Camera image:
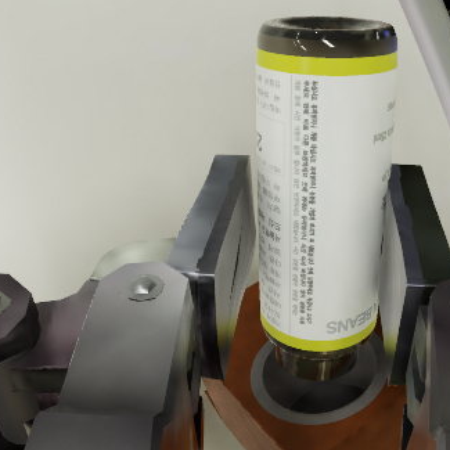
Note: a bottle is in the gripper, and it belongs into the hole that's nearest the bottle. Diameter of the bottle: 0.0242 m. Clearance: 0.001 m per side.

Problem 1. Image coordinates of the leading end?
[317, 352]

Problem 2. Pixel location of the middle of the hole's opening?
[318, 367]

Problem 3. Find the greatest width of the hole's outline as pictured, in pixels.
116 px

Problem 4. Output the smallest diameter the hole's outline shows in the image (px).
86 px

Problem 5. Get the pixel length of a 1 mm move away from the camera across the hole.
3.3

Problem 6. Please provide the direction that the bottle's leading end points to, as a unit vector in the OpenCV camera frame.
[-0.01, 0.95, 0.33]

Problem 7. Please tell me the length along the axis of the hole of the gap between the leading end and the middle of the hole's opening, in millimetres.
5.4 mm

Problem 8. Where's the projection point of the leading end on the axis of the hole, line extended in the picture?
[315, 351]

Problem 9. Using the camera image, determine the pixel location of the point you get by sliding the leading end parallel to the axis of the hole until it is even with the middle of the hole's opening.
[320, 367]

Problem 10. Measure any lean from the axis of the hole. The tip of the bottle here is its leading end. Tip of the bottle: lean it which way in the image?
Right

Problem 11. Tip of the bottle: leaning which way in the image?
Left

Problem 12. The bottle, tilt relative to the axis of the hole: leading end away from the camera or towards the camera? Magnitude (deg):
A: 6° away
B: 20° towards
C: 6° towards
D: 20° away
C

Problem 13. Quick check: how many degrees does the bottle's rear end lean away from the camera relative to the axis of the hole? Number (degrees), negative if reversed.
6

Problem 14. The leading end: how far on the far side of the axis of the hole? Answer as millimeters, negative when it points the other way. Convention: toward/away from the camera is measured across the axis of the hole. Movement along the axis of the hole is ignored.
-0.3

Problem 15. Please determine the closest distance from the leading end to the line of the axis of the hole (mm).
0.5 mm
